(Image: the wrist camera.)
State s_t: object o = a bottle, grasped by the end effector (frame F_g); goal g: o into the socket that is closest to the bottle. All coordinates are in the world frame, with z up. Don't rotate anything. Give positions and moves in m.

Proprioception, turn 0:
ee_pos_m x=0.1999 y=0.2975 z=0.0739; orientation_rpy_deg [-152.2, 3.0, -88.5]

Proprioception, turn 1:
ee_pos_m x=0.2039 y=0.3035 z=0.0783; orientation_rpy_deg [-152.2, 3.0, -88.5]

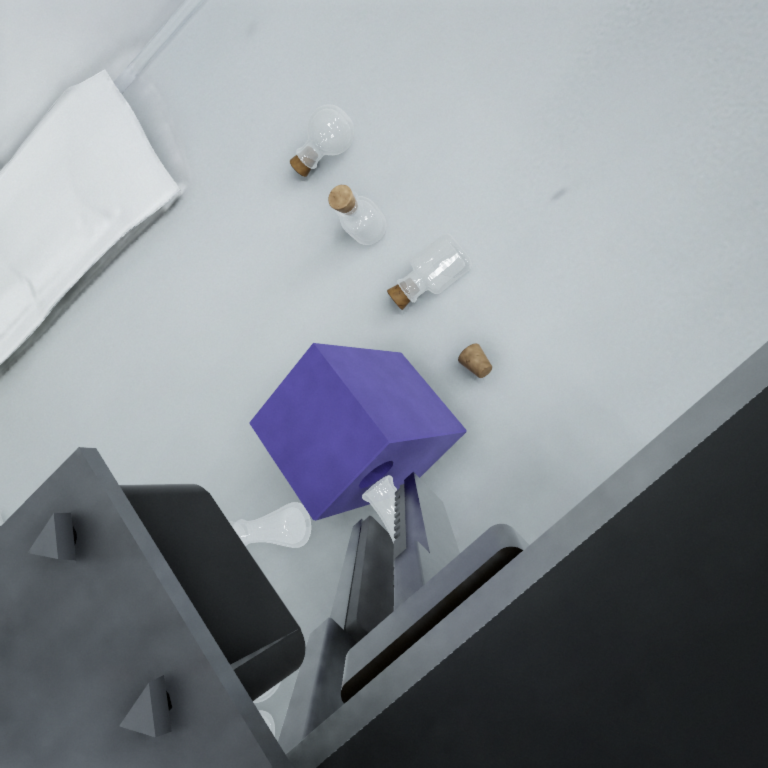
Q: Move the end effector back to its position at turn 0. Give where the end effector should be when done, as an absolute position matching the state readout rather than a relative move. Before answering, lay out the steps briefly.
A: Now at x=0.2039 y=0.3035 z=0.0783
Move by x=-0.0040 y=-0.0060 z=-0.0044
x: 0.2039 - 0.0040 = 0.1999
y: 0.3035 - 0.0060 = 0.2975
z: 0.0783 - 0.0044 = 0.0739
Answer: x=0.1999 y=0.2975 z=0.0739
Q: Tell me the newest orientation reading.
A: [-152.2, 3.0, -88.5]
